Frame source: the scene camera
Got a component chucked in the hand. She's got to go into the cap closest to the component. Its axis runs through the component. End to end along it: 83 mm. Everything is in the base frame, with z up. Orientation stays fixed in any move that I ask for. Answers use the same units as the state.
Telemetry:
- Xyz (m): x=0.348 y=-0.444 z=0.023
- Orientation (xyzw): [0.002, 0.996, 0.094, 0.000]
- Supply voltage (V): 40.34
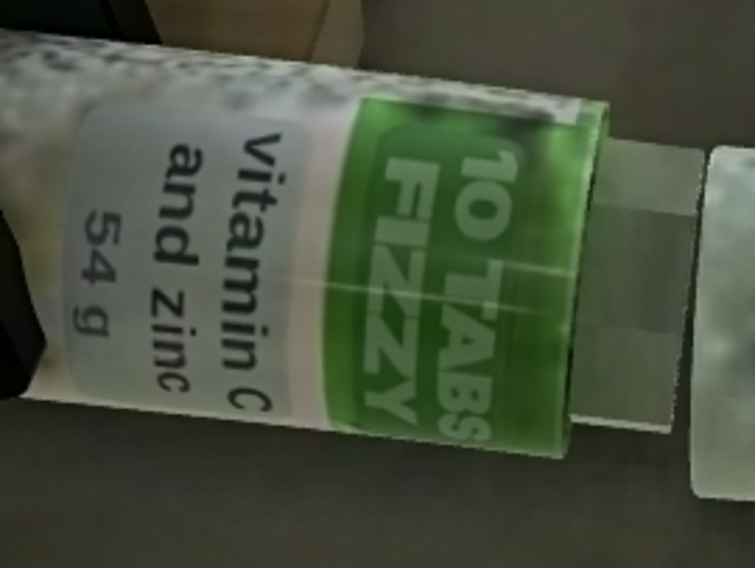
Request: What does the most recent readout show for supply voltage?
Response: 40.34 V
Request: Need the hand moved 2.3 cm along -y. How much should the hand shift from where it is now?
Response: x=0.000 y=-0.023 z=0.000
